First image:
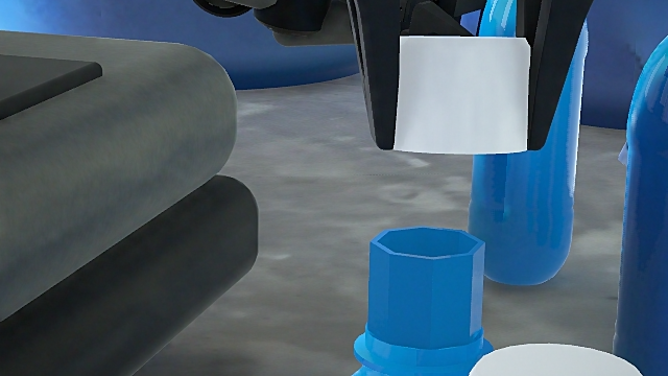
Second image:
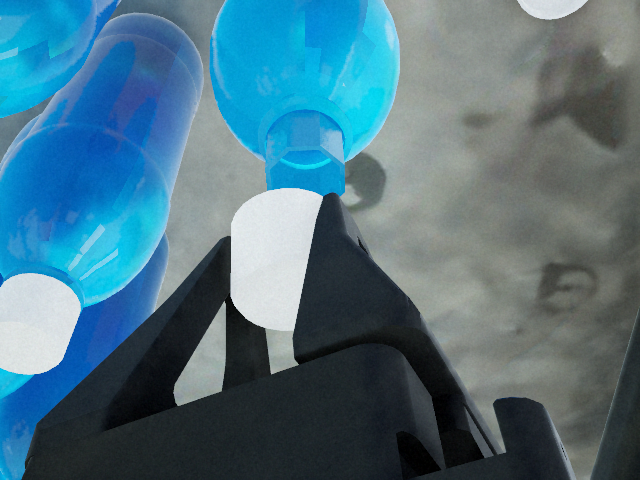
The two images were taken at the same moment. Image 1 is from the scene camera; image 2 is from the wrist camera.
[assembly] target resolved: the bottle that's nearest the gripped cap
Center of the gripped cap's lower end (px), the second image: x=286, y=229
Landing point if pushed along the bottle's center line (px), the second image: x=288, y=186
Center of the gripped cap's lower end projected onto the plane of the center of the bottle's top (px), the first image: x=453, y=242
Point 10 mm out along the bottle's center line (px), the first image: x=429, y=198
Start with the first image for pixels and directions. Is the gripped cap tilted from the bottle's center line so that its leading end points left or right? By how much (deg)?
Right, 1 degree
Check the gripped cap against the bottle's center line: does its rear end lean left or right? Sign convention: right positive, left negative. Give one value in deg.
-1
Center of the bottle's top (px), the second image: x=305, y=180
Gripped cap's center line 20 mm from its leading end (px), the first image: x=458, y=55
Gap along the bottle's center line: 21.5 mm
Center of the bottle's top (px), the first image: x=427, y=241
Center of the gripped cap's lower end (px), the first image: x=457, y=148
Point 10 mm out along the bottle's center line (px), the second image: x=305, y=199
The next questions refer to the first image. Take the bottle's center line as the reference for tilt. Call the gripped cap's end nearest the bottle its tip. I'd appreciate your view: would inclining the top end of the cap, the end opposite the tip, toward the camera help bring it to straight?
Yes
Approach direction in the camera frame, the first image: [-0.02, 0.97, 0.26]
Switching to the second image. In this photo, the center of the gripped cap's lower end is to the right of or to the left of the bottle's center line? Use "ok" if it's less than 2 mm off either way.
Left
